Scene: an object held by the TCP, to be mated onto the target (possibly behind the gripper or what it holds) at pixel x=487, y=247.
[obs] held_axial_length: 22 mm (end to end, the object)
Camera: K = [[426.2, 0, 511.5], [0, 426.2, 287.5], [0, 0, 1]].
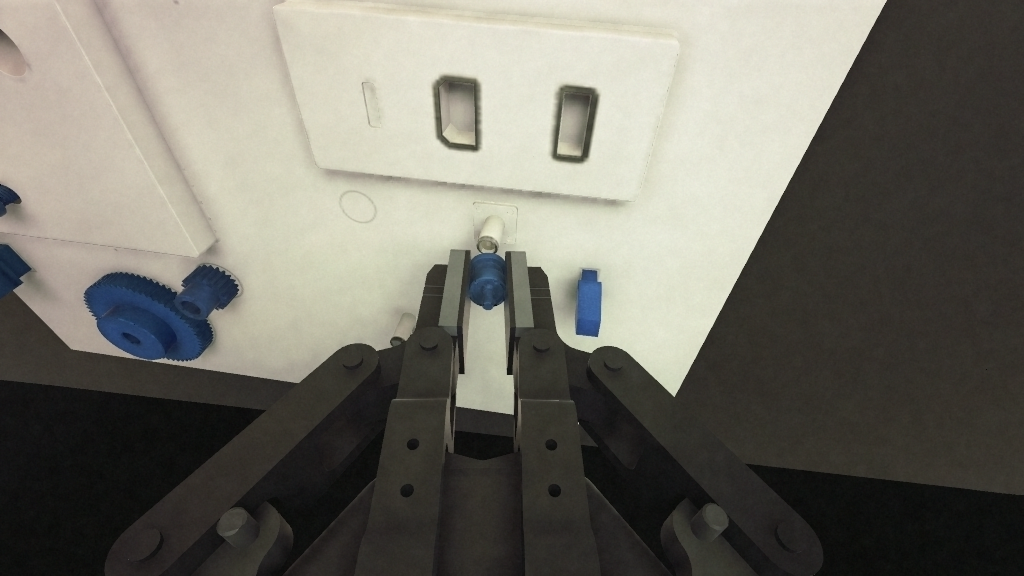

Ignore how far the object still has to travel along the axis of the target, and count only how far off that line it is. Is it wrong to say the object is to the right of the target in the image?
No
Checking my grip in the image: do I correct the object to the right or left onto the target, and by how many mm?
Left, 2 mm
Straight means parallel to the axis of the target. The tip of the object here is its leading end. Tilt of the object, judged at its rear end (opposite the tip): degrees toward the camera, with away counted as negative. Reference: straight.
6°
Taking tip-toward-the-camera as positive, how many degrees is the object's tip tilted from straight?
-6 degrees
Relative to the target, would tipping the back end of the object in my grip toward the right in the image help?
No
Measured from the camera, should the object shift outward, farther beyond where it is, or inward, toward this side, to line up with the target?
Inward
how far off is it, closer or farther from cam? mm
farther, 3 mm
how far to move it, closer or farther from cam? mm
closer, 3 mm
